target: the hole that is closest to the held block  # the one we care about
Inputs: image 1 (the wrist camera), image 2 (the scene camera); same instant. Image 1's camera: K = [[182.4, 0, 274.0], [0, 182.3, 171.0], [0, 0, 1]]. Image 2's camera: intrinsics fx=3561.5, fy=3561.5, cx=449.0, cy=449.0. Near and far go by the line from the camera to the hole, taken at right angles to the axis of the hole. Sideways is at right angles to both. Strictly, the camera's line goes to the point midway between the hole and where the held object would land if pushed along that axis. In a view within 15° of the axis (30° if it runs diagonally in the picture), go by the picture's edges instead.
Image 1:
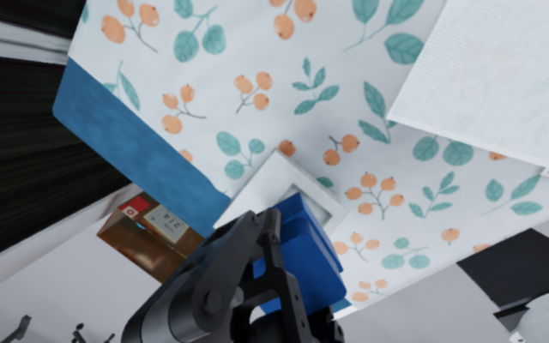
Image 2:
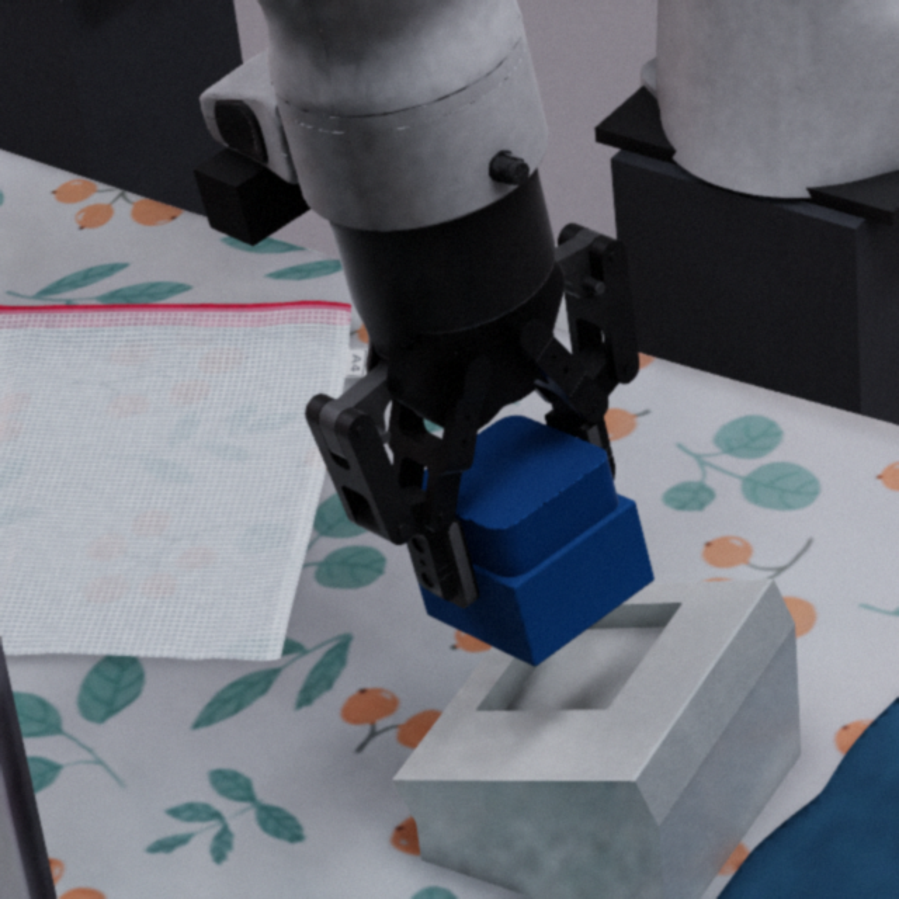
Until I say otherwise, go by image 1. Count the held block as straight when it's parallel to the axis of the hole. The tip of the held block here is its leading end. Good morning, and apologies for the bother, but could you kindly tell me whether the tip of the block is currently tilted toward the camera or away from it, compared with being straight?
Toward
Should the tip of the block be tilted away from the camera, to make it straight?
Yes
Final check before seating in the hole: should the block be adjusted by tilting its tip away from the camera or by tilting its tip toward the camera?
It should be adjusted by tilting its tip 7.7° away from the camera.
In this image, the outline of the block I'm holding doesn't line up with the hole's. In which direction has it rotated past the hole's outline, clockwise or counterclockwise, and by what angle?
Clockwise, 18.0°.
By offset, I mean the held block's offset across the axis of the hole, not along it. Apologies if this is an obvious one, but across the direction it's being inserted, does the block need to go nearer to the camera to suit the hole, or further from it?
further
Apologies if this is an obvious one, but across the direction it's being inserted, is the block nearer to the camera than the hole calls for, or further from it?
nearer
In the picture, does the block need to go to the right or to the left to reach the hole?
It needs to go to the right.
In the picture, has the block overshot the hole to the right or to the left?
It has overshot to the left.
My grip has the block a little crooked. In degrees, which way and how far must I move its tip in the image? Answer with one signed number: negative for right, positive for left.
9.1°
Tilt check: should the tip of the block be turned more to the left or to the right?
left
